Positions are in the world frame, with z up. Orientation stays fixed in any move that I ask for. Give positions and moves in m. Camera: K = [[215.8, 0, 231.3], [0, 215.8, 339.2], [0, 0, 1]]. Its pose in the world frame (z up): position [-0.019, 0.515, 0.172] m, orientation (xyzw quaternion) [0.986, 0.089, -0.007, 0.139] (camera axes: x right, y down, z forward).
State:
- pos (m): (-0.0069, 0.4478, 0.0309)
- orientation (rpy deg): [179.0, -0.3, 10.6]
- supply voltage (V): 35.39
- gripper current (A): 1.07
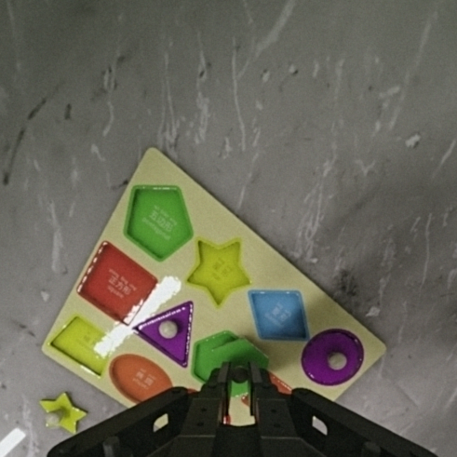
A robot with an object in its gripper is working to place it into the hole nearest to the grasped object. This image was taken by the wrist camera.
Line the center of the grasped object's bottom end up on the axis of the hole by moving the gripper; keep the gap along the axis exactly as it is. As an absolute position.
(-0.0190, 0.4455, 0.0309)

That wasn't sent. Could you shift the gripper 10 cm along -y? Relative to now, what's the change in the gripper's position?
(0.0000, -0.1000, 0.0000)
